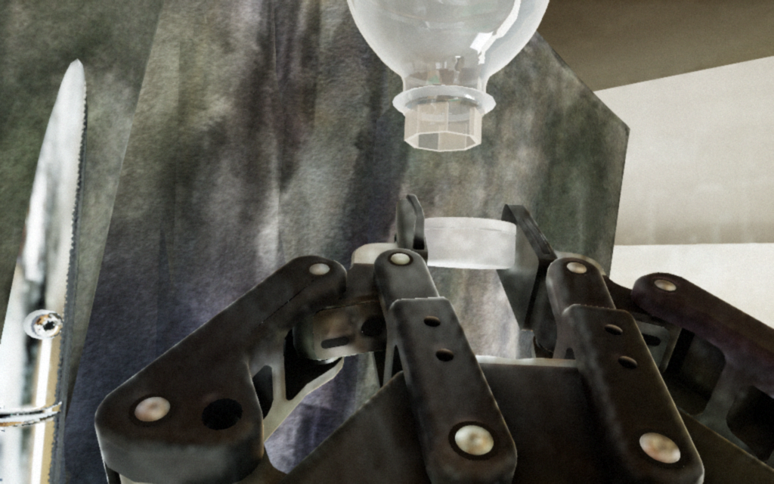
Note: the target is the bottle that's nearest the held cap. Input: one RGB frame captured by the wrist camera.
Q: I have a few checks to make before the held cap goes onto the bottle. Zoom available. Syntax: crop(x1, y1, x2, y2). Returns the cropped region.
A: crop(380, 70, 610, 300)
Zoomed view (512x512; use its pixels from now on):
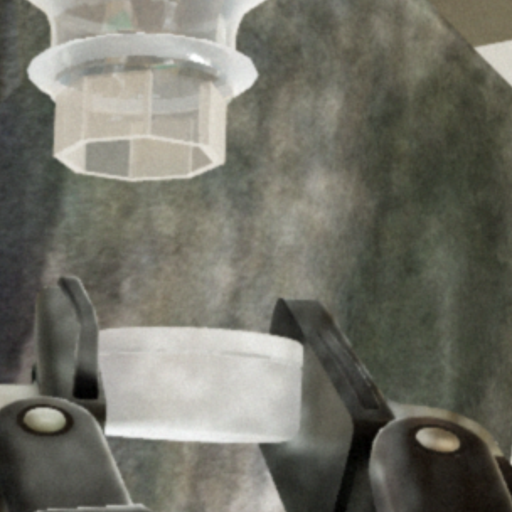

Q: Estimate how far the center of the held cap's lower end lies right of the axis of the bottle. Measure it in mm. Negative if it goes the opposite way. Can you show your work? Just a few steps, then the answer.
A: Leading end at (190, 342), bottle at (139, 159)
Gap along the axis ≈ 25.7 mm
Pushed straight on, it lands at (196, 148)
Its miss has a component of 56.4 px right
Scale that way ≈ 7.5 px/mm
Offset = 56.4 / 7.5 = 7.5 mm
Final answer: 7.5

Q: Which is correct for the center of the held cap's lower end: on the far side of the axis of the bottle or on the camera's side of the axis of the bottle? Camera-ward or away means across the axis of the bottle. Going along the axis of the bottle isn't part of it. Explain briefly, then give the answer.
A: Leading end at (190, 342), bottle at (139, 159)
Gap along the axis ≈ 25.7 mm
Pushed straight on, it lands at (196, 148)
Its miss has a component of 11.9 px towards the camera
Scale that way ≈ 2.09 px/mm
Offset = 11.9 / 2.09 = 5.7 mm
Final answer: camera's side
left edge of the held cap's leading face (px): (80, 337)
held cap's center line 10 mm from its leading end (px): (186, 419)
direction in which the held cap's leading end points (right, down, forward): [0.06, -0.99, 0.09]
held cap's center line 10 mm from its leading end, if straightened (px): (187, 419)
